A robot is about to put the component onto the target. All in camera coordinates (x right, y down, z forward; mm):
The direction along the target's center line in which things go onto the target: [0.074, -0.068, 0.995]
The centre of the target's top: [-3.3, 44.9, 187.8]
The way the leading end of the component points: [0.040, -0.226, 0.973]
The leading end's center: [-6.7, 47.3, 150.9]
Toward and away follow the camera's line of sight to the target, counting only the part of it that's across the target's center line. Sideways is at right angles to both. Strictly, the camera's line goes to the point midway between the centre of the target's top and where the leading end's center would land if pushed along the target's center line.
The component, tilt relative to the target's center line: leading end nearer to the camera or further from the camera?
Nearer
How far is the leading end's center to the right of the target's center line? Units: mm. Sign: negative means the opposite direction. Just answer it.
-1
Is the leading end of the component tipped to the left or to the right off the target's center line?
Left
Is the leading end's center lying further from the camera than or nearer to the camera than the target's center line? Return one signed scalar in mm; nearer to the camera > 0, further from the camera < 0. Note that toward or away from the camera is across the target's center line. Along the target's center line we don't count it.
0
